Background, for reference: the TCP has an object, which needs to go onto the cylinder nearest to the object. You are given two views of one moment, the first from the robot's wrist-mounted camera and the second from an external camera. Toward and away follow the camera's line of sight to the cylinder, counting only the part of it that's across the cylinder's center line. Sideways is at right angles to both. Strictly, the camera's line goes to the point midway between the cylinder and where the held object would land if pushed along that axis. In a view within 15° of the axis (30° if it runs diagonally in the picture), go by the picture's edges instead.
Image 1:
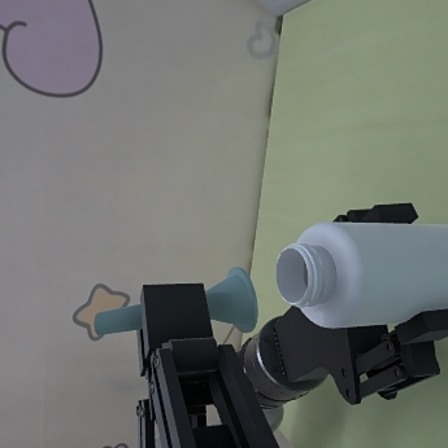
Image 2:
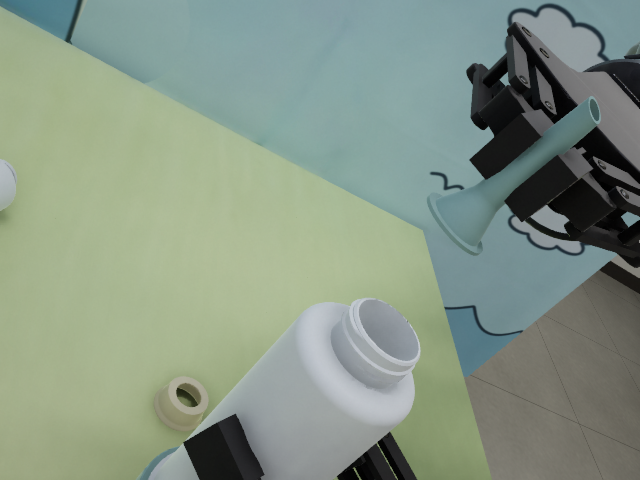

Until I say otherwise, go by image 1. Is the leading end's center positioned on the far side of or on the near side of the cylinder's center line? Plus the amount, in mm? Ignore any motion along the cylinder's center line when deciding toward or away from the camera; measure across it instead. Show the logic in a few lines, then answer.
Image 1: leading end at [241, 299], cylinder at [290, 275]
Image 2: leading end at [453, 224], cylinder at [389, 329]
Let g be the gap along the axis, d the offset away from image 1's camera, and s the offset downward in image 1
s ≈ 8.2 mm
In image 1 it looks 15.8 mm out along the axis: 0.82 g + 0.57 d - 0.02 s = 15.8
In image 2 it looks 33.2 mm out along the axis: 0.85 g - 0.29 d + 0.44 s = 33.2
Solving: g = 29.8 mm, d = -14.8 mm
Answer: Near side, 14.8 mm

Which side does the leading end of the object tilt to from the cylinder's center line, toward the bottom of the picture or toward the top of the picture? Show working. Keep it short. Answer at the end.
Leading end at [241, 299]
30 mm back along its center line: [153, 314]
If it were straight, that would be at [153, 302]
The difference has a component of 12.6 px toward the bottom of the picture
At about 3.33 px/mm, that's 12.6 / 3.33 = 3.8 mm
Its rear end leans asin(3.8 / 30) = 7° that way, so its leading end points toward the top of the picture
Answer: Up

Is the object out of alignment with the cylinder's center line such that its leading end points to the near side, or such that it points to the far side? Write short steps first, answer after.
Leading end at [241, 299]
30 mm back along its center line: [153, 314]
If it were straight, that would be at [153, 302]
The difference has a component of 1.3 px to the far side
At about 0.9 px/mm, that's 1.3 / 0.9 = 1.4 mm
Its rear end leans asin(1.4 / 30) = 3° that way, so its leading end points to the near side
Answer: Near side

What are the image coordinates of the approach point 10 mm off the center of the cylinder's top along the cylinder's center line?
[268, 275]

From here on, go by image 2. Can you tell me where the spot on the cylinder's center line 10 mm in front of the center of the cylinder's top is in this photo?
[411, 307]

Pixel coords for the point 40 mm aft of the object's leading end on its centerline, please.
[573, 127]

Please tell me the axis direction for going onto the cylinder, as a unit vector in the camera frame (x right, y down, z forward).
[-0.56, 0.67, 0.50]

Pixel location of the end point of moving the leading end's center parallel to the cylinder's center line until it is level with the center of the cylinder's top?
[389, 291]

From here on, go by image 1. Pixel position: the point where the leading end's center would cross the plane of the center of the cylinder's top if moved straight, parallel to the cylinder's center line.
[317, 297]

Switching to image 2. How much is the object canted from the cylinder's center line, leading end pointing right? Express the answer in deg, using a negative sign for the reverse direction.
-6

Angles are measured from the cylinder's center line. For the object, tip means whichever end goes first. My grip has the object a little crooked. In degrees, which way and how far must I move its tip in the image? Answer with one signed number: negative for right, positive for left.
-6°
